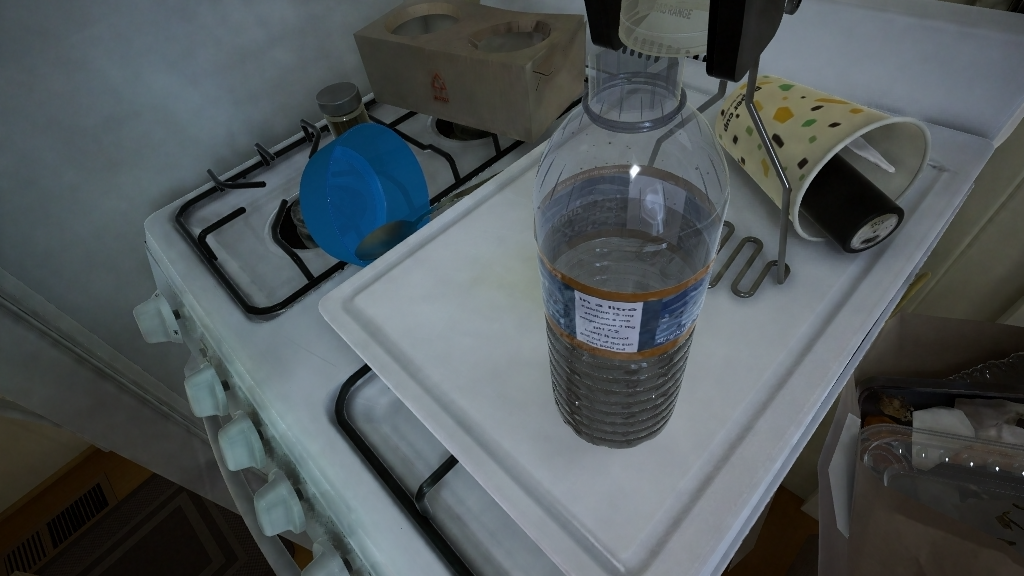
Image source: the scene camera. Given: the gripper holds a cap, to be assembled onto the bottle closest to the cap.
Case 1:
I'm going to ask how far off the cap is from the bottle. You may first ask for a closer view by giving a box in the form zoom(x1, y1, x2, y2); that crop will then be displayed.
zoom(500, 0, 810, 310)
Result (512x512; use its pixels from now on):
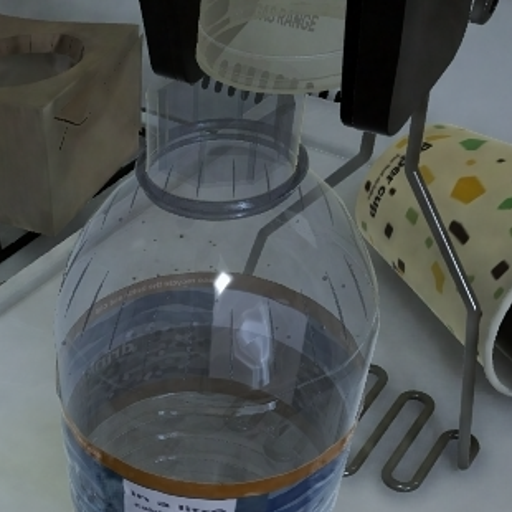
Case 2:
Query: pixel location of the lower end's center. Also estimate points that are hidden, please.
(290, 50)
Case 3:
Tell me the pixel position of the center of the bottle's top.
(224, 96)
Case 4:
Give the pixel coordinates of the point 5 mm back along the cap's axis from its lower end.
(295, 13)
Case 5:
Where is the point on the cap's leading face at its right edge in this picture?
(390, 47)
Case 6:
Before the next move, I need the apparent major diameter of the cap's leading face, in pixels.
194 px
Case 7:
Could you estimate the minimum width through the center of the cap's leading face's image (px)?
83 px
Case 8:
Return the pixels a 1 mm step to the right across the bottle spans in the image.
6.5
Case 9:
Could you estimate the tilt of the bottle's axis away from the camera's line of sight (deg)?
64 degrees
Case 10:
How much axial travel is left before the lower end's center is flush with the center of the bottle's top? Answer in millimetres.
6.9 mm
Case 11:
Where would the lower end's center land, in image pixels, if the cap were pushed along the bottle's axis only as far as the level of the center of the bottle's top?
(284, 96)
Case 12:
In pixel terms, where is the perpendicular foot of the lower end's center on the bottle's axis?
(227, 51)
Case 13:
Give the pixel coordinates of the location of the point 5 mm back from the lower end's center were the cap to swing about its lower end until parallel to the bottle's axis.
(295, 13)
